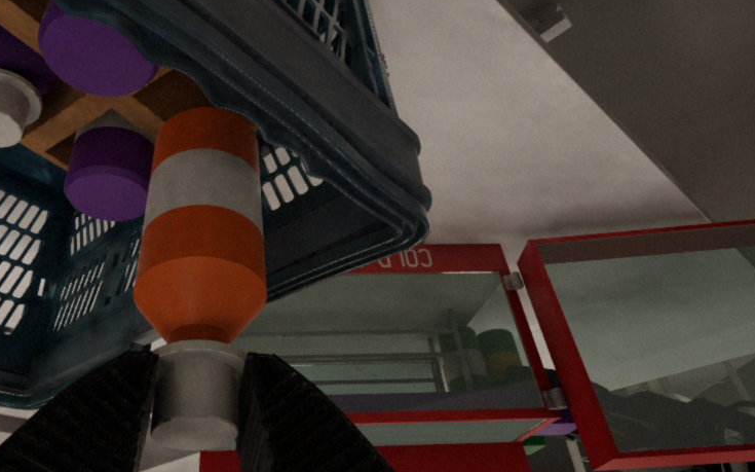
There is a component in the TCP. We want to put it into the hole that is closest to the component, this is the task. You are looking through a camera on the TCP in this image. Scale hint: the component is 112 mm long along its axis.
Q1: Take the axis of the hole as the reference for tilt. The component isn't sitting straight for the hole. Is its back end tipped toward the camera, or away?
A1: Toward
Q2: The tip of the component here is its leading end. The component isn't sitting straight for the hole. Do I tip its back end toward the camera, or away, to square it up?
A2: Away
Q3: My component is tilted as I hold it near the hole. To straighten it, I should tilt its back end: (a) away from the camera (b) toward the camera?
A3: a
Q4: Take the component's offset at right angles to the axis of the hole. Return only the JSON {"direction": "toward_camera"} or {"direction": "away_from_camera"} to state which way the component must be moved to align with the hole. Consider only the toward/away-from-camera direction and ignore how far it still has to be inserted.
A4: {"direction": "away_from_camera"}
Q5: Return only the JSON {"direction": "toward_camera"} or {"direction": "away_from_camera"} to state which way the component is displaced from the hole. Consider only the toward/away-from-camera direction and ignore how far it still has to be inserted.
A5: {"direction": "toward_camera"}
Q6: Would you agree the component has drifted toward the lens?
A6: Yes
